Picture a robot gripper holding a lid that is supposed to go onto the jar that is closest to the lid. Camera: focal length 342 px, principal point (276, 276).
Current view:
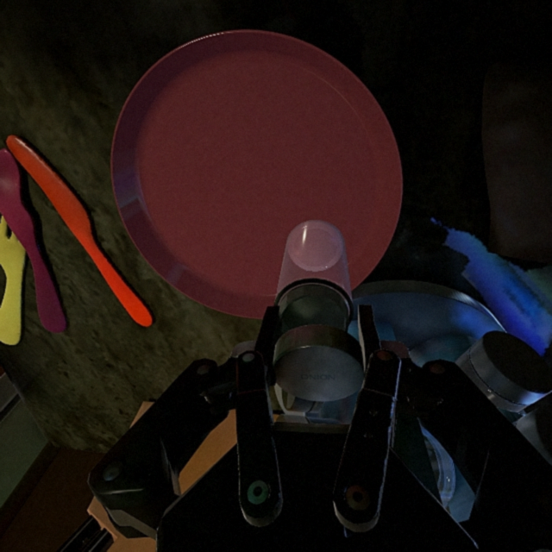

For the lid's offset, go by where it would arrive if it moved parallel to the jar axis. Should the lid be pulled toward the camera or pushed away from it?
pulled
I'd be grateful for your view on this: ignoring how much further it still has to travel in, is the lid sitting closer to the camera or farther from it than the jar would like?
farther
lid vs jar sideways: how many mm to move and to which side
3.1 mm, left
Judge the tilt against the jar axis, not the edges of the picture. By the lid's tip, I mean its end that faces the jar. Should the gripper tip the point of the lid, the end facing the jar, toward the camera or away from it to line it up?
Away from it
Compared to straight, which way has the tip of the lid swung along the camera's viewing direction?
Toward the camera
